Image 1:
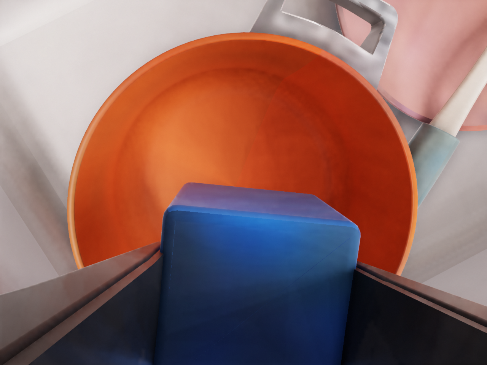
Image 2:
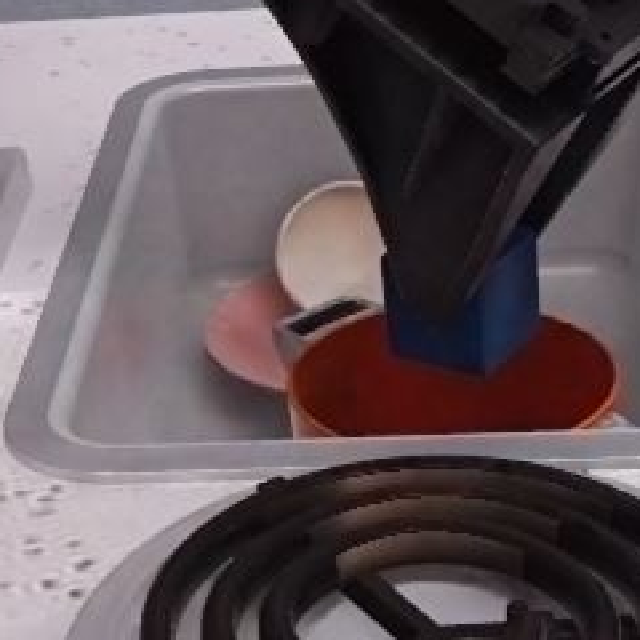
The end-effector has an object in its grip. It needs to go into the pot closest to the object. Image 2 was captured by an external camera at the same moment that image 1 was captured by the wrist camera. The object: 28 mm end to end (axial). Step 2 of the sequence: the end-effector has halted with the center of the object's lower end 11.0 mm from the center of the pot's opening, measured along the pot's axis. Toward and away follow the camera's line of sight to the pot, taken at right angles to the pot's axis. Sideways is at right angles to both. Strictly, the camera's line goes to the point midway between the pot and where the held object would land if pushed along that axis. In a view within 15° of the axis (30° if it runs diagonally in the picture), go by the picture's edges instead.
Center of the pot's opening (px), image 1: (250, 216)
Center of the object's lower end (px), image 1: (243, 252)
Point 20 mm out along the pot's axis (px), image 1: (264, 241)
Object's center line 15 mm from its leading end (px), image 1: (248, 278)
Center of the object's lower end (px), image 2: (464, 343)
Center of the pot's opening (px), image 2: (451, 373)
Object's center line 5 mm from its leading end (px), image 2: (463, 325)
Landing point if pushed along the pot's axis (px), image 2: (465, 382)
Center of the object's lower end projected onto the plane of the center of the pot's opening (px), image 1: (238, 238)

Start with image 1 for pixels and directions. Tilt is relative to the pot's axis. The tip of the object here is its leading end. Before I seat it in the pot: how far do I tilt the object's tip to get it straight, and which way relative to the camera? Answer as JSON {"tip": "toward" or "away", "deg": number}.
{"tip": "toward", "deg": 3}

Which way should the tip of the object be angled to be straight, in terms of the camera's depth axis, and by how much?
Toward the camera, 3°

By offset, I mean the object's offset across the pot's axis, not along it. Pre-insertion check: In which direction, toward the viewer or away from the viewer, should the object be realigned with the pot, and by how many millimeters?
Toward the viewer, 3.7 mm

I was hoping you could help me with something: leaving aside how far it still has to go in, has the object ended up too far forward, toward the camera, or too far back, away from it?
back

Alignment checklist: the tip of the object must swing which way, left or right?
left

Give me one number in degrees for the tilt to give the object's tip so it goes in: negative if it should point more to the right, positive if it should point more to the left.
+3°
